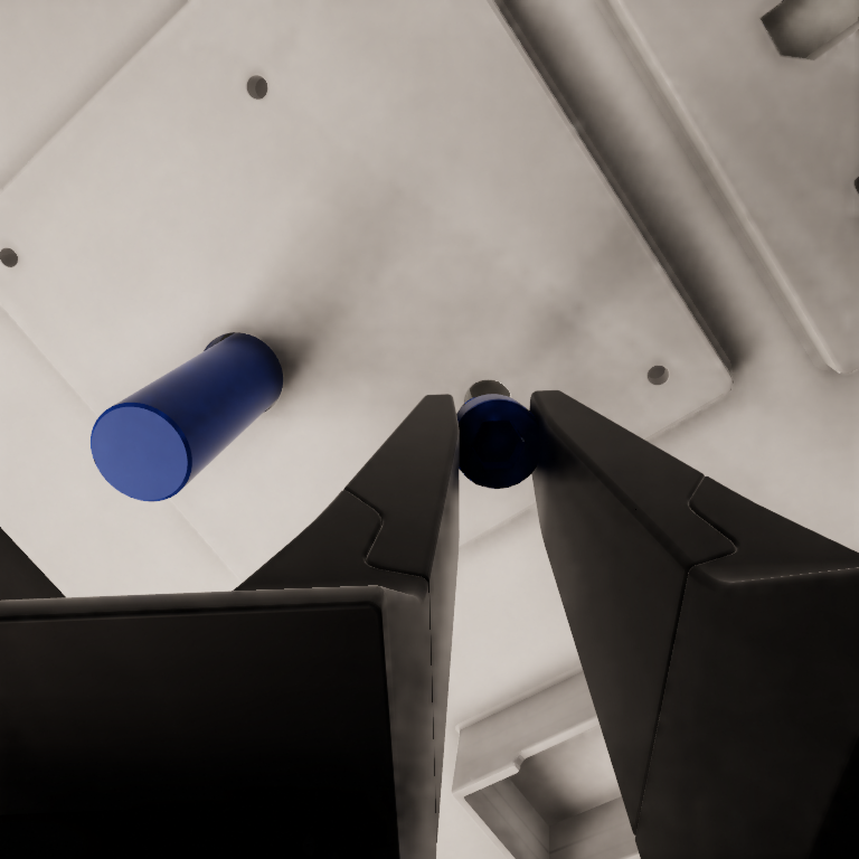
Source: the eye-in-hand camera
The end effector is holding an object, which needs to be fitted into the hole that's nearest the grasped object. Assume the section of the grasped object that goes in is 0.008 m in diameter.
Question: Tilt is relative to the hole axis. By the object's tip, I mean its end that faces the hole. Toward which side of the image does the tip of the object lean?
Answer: Left
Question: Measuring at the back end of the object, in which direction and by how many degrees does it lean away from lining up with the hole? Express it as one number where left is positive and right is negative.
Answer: -6.7°
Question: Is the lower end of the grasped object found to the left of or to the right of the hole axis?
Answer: left
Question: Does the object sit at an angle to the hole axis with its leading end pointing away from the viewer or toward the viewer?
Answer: away
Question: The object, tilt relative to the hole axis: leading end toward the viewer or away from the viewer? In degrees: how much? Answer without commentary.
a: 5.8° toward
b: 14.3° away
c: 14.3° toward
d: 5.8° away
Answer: b
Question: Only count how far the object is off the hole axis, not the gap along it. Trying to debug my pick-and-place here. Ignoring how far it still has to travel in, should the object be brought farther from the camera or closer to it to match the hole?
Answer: Farther
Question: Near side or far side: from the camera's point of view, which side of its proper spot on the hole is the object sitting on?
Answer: Near side
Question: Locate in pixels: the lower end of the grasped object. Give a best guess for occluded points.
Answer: x=479, y=419
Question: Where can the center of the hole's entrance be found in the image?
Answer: x=488, y=402
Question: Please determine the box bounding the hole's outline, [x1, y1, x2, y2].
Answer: [465, 380, 511, 423]
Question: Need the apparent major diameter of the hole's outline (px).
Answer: 46
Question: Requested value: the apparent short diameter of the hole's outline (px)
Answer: 43
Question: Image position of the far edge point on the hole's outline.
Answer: x=483, y=423
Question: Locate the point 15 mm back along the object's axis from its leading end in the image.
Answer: x=488, y=431
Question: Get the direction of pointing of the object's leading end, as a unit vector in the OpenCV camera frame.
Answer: [-0.02, -0.14, 0.99]
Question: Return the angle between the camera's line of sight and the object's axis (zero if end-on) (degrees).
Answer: 8.7
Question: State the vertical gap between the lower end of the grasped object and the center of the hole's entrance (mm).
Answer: 14.5
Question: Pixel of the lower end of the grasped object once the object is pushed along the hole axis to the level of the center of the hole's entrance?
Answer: x=485, y=394
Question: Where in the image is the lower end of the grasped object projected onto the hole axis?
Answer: x=482, y=428
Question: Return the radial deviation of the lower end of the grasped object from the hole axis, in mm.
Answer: 1.7
